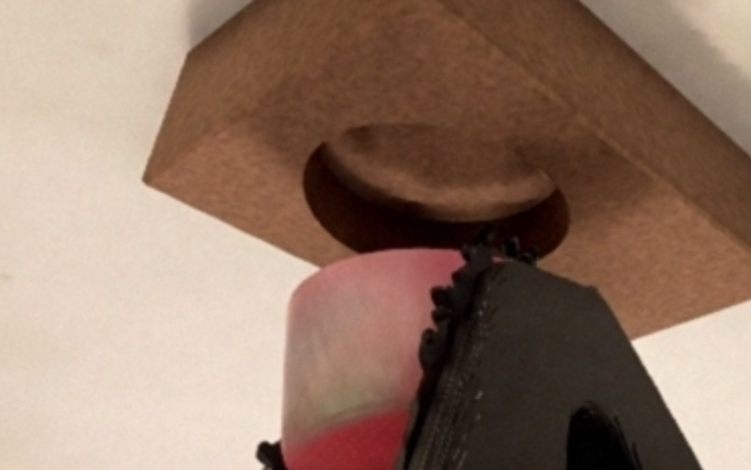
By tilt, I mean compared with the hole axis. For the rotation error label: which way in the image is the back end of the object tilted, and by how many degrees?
Right, 8°
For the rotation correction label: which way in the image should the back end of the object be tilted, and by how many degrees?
Left, 8°
